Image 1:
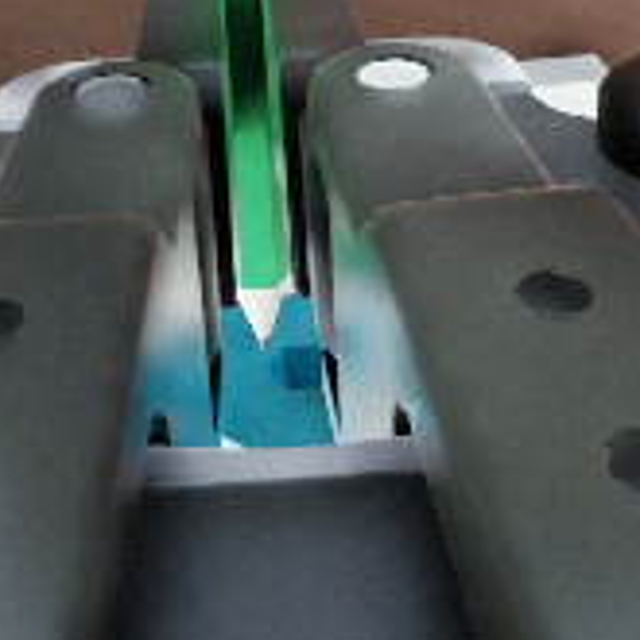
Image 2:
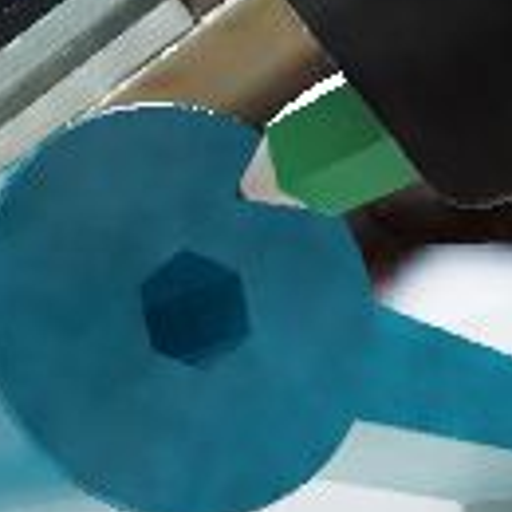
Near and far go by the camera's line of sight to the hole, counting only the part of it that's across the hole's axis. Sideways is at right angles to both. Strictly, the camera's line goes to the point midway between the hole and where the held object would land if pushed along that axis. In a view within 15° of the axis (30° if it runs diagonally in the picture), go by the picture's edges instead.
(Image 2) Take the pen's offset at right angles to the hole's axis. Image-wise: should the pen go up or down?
Down
